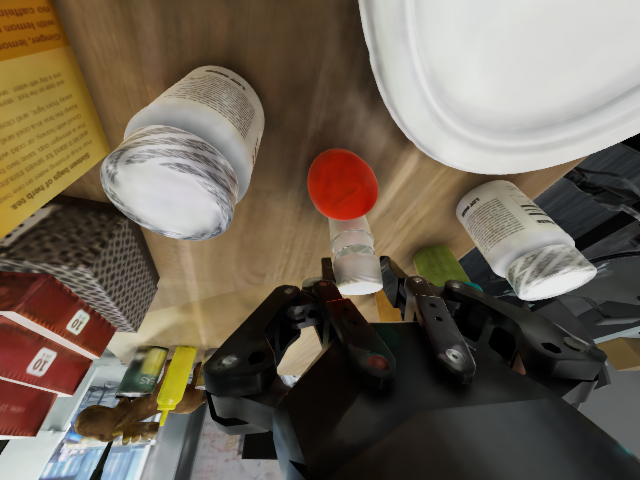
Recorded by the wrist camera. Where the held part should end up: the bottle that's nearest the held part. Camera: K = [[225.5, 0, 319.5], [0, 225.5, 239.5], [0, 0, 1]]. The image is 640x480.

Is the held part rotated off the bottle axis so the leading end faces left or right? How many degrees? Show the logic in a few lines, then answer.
Leading end at x=355, y=262
20 mm back along its center line: x=359, y=290
If it were straight, that would be at x=360, y=287
The difference has a component of 2.1 px left
At about 1.52 px/mm, that's 2.1 / 1.52 = 1.4 mm
Its tail end leans asin(1.4 / 20) = 4° that way, so its leading end points right
So: Right, 4 deg
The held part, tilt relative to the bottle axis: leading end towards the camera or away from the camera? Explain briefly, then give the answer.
Leading end at x=355, y=262
20 mm back along its center line: x=359, y=290
If it were straight, that would be at x=360, y=287
The difference has a component of 3.6 px away from the camera
At about 0.74 px/mm, that's 3.6 / 0.74 = 4.9 mm
Its tail end leans asin(4.9 / 20) = 14° that way, so its leading end points towards the camera
So: Towards
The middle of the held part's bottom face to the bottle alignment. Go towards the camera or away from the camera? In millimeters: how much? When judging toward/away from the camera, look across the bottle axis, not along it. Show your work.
Leading end at x=355, y=262, bottle at x=354, y=257
Gap along the axis ≈ 5.8 mm
Pushed straight on, it lands at x=354, y=255
Its miss has a component of 1.5 px towards the camera
Scale that way ≈ 0.82 px/mm
Offset = 1.5 / 0.82 = 1.8 mm
So: Away, 1.8 mm
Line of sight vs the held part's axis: 69 deg
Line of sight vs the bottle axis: 54 deg
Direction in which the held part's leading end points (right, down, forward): [-0.04, -0.89, 0.46]
